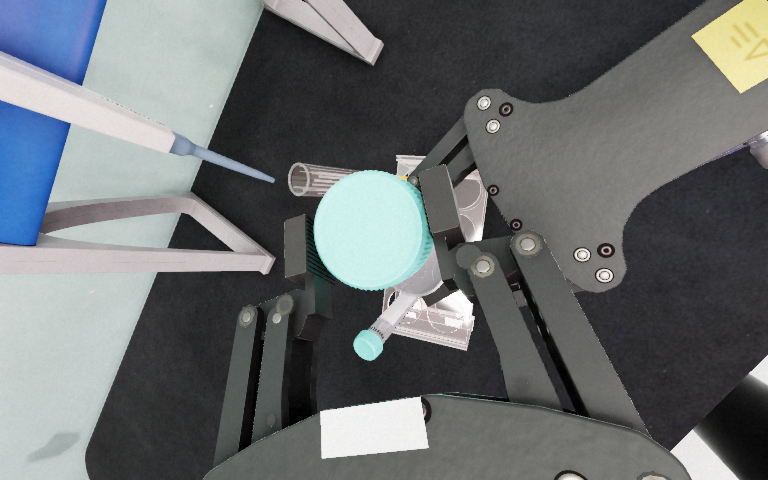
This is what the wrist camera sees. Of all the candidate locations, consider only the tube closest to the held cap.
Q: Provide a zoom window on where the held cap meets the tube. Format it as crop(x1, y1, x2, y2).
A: crop(260, 70, 510, 320)
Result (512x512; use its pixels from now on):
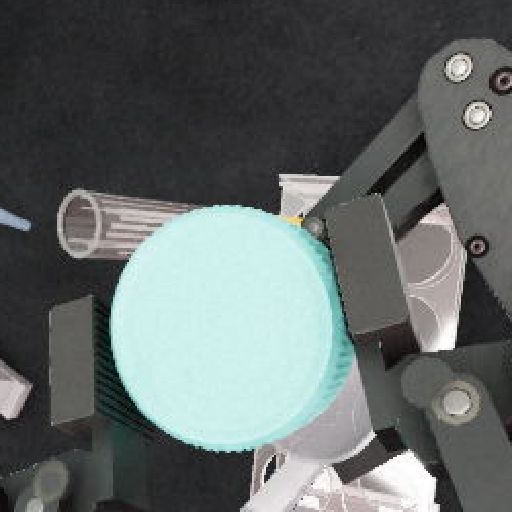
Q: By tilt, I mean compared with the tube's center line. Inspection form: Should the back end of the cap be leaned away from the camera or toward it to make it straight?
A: The back end should be leaned 4° away from the camera.
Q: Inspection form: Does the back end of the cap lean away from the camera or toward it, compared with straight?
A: The back end leans 4° toward the camera.
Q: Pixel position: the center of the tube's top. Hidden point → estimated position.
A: (314, 394)
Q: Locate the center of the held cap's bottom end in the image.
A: (246, 328)
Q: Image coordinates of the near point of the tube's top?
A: (384, 377)
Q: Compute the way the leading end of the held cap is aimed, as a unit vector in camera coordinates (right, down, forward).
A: [0.27, -0.04, 0.96]
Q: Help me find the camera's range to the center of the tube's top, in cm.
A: 12.8 cm
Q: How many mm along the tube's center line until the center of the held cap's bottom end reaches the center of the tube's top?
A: 31.4 mm
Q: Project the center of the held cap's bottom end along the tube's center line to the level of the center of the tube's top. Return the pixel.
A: (301, 324)
